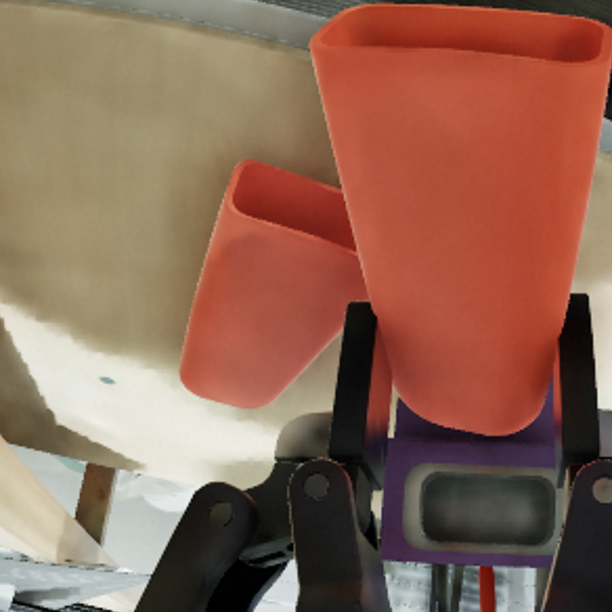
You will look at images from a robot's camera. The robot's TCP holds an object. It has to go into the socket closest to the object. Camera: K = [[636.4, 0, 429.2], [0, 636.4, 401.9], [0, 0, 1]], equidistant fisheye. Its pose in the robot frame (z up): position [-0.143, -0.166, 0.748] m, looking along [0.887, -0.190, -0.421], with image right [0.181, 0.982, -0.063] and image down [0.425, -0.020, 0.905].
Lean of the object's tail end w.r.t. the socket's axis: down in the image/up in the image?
Up
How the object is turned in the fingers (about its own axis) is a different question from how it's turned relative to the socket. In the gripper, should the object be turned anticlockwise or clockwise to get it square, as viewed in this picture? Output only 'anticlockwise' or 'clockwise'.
anticlockwise
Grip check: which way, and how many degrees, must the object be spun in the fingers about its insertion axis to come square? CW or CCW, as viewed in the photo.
CCW 12°
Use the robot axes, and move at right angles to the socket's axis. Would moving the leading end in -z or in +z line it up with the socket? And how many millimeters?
+z, 24.7 mm
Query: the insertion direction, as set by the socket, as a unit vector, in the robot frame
[0.96, -0.14, -0.23]
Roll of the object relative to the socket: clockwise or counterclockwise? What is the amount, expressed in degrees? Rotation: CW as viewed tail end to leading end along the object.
Clockwise, 12 degrees
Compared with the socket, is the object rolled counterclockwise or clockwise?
Clockwise
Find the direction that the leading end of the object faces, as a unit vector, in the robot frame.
[0.98, -0.11, 0.16]
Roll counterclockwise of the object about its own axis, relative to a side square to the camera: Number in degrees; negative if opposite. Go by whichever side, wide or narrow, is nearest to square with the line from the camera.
-14
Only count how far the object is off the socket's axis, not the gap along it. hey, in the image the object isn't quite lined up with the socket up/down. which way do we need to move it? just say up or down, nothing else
down
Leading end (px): (471, 409)
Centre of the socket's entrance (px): (487, 509)
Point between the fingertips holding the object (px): (469, 317)
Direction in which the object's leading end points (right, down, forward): [0.06, 0.56, 0.82]
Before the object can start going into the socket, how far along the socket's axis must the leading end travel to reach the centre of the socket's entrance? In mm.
Can't tell exactly when looking along the axis: roughly 12 to 31 mm. A side view would help.
